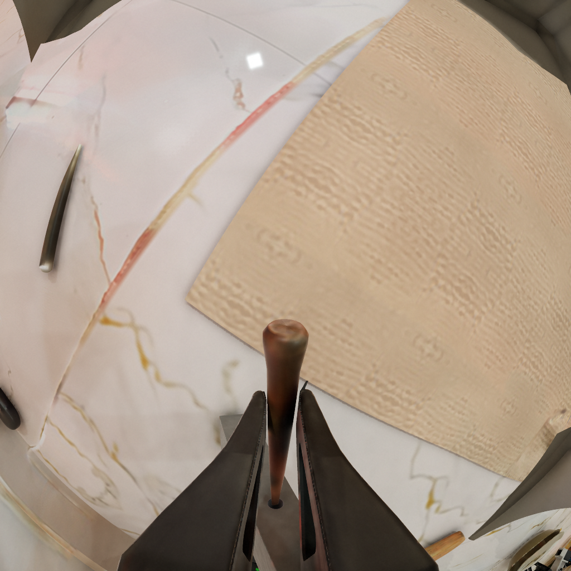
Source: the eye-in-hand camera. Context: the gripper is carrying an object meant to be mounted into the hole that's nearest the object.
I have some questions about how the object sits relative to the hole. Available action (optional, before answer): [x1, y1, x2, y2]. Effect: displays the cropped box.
[220, 450, 320, 550]
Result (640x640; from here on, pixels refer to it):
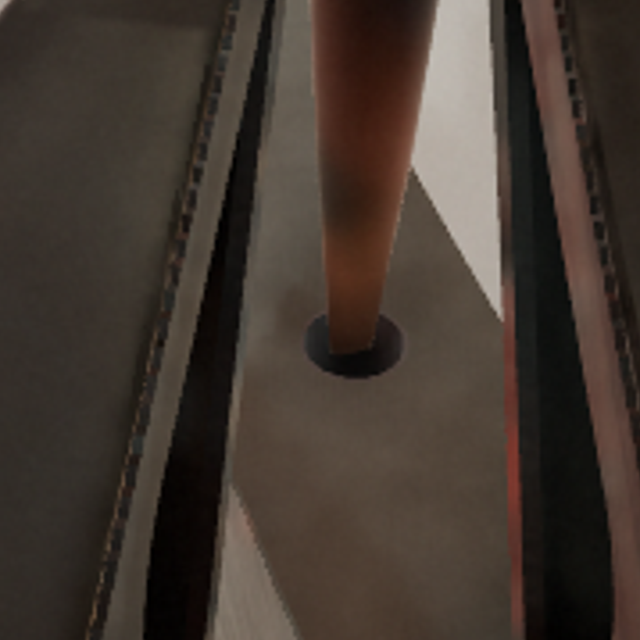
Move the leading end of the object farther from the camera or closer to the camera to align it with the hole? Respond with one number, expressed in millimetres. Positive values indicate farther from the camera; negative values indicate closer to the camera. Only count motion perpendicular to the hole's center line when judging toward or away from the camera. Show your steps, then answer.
Leading end at [351, 350], hole at [353, 342]
Gap along the axis ≈ 1.5 mm
Pushed straight in, it lands at [350, 360]
Its miss has a component of 17.8 px closer to the camera
Scale that way ≈ 8.22 px/mm
Offset = 17.8 / 8.22 = 2.2 mm
Answer: 2.2
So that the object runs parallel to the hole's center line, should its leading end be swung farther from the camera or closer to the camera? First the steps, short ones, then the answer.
If it were straight, the object would be seen about 39° from end-on
It's seen about 27° from end-on
Its back end leans 39 - 27 = 12° closer to the camera, so its leading end points farther from the camera
Answer: Closer
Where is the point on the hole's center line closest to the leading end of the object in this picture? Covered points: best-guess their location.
[354, 332]
